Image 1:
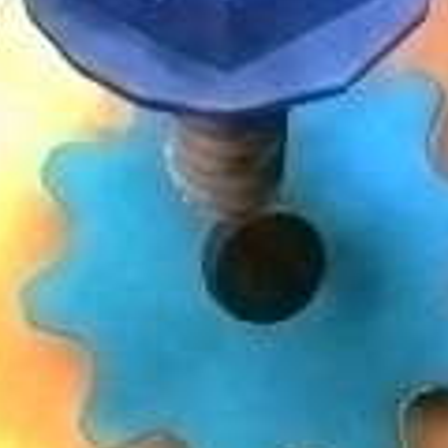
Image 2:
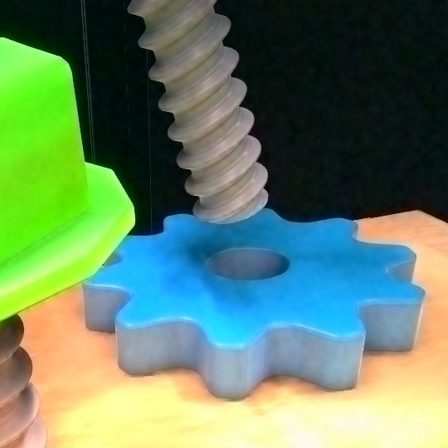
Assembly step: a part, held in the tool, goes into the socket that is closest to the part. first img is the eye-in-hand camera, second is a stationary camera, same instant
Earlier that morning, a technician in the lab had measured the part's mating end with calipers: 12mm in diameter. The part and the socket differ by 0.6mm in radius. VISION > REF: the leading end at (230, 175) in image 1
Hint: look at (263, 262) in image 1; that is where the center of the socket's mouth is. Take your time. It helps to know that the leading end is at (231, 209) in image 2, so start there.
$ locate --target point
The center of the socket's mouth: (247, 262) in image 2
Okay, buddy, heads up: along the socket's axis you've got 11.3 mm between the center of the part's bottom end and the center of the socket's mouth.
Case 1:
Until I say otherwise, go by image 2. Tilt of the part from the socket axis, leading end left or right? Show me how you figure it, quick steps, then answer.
Leading end at (231, 209)
20 mm back along its center line: (191, 71)
If it were straight, that would be at (236, 58)
The difference has a component of 43.3 px left
At about 7.85 px/mm, that's 43.3 / 7.85 = 5.5 mm
Its rear end leans asin(5.5 / 20) = 16° that way, so its leading end points right
Answer: Right
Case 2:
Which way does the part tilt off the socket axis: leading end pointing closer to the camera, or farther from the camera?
Farther
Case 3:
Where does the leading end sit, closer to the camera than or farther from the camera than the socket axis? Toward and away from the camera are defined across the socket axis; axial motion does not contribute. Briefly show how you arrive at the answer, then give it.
Leading end at (231, 209), socket at (247, 262)
Gap along the axis ≈ 11.3 mm
Pushed straight in, it lands at (229, 281)
Its miss has a component of 19.2 px closer to the camera
Scale that way ≈ 2.59 px/mm
Offset = 19.2 / 2.59 = 7.4 mm
Answer: Closer
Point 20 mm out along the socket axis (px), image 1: (234, 241)
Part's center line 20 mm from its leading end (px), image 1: (231, 85)
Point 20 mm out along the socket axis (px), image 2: (253, 134)
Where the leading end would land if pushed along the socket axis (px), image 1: (246, 191)
